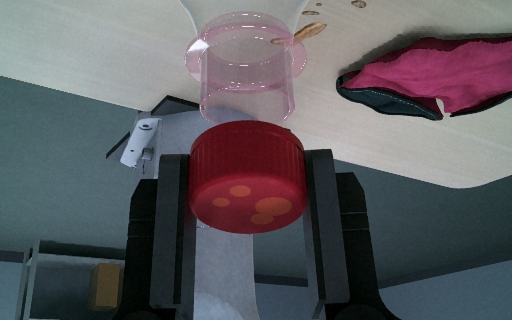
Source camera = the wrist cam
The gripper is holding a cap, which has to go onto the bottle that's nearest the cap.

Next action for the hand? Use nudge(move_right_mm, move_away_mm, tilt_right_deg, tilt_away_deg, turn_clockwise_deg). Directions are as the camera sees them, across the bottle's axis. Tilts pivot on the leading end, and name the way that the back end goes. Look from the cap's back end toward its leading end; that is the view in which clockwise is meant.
nudge(0.1, -3.3, 0, 13, 0)
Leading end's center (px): x=247, y=155
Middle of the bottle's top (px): x=247, y=110
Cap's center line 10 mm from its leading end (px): x=247, y=188
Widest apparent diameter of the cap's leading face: 114 px
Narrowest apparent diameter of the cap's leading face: 66 px
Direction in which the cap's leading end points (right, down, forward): [-0.01, -0.82, 0.57]
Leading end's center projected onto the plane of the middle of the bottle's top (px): x=247, y=116
